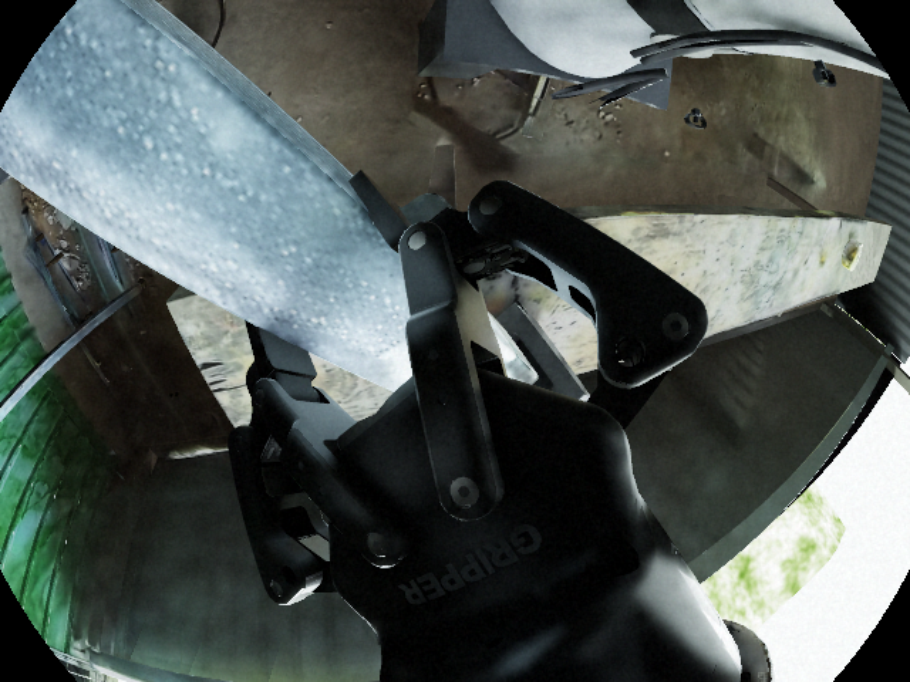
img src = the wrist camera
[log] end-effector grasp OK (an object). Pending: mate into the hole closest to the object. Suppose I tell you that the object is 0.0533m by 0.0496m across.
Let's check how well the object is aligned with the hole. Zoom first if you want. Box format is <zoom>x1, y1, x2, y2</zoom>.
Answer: <zoom>280, 110, 670, 500</zoom>
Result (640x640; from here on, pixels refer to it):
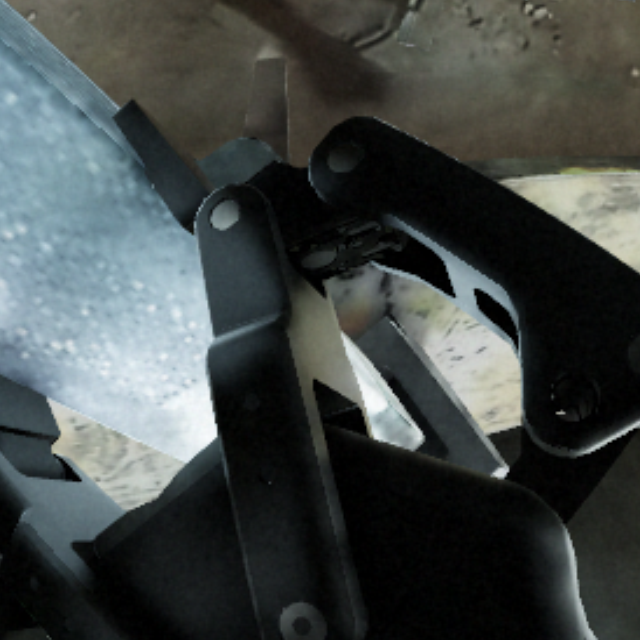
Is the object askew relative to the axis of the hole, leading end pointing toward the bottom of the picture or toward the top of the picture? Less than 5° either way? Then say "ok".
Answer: down
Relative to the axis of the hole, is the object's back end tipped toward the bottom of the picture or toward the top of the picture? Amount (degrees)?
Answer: 8° up
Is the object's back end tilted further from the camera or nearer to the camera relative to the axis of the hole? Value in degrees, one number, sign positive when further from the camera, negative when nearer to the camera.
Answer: 4
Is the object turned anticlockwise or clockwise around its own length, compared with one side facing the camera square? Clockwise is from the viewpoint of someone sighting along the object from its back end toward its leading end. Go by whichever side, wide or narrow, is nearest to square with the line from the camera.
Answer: clockwise
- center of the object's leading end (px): (342, 434)
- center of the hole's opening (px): (369, 445)
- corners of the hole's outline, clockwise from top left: (296, 437), (386, 364), (451, 453), (351, 528)
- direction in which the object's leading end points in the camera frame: [0.50, 0.39, 0.77]
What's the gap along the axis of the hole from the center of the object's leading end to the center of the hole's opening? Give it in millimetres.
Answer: Unclear at this size: about 23 to 50 mm. A closer look would help.
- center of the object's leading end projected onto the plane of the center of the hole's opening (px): (367, 444)
